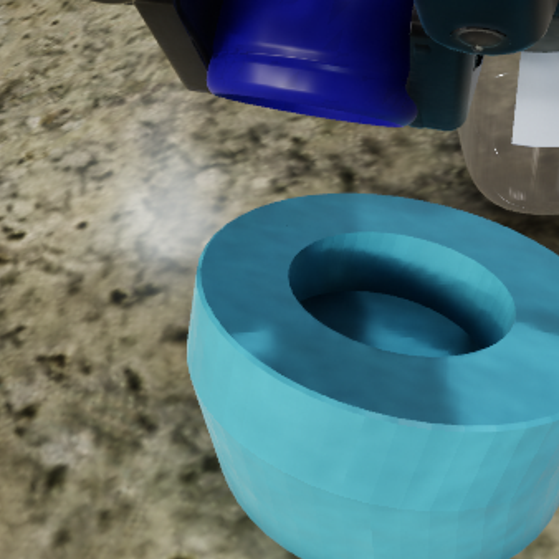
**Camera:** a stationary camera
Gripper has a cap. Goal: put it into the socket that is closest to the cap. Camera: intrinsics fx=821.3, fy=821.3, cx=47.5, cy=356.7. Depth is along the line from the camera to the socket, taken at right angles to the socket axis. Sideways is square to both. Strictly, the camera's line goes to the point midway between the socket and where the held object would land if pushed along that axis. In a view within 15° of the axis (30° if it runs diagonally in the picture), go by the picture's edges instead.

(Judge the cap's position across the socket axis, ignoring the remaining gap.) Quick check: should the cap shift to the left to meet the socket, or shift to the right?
It should shift to the right.
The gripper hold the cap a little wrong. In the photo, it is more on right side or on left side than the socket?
Left side
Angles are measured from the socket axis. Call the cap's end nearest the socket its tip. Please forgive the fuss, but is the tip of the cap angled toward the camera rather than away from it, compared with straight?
Yes
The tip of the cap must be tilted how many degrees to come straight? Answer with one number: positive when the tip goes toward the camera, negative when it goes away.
-25°
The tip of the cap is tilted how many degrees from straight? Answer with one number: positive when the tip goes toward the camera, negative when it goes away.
+25°
